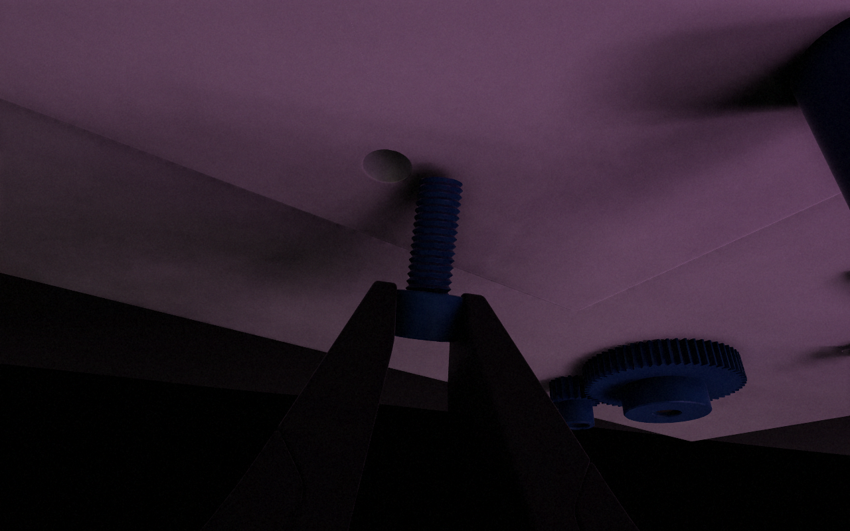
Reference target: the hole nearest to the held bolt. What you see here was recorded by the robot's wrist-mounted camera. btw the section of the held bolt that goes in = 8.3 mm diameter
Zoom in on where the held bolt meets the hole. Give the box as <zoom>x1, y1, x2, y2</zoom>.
<zoom>340, 90, 570, 320</zoom>
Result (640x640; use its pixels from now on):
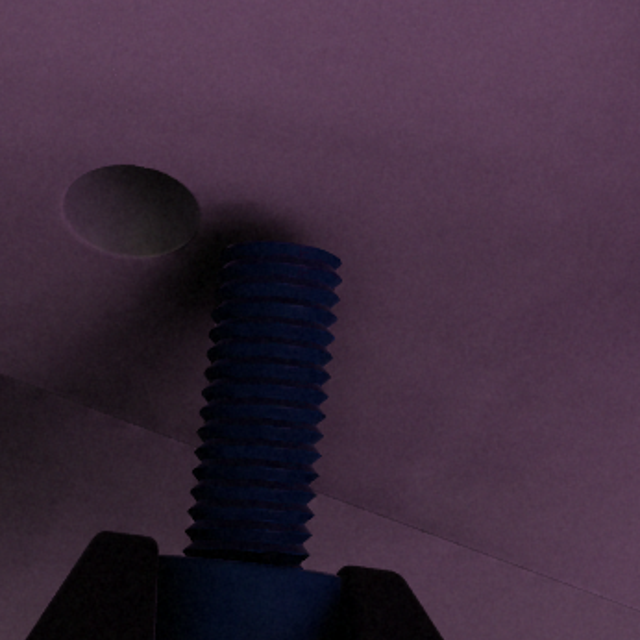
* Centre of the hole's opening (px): (131, 214)
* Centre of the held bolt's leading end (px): (281, 257)
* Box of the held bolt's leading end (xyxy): [218, 240, 343, 274]
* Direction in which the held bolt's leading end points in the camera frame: [0.11, -0.99, 0.08]
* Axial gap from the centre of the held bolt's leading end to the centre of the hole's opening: 3.2 mm
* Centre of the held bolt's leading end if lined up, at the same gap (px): (127, 251)
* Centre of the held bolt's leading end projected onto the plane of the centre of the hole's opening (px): (282, 220)

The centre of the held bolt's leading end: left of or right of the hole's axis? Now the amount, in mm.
10.1 mm right

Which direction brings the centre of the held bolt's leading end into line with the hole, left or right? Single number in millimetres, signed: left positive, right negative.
10.1

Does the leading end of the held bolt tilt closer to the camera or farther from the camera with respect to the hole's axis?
Closer

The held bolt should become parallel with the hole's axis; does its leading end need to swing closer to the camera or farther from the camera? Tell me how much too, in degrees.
26 deg farther

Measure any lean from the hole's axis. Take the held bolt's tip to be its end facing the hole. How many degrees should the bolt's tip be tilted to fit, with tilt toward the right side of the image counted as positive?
-3°

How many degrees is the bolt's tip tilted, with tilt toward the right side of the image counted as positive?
3°
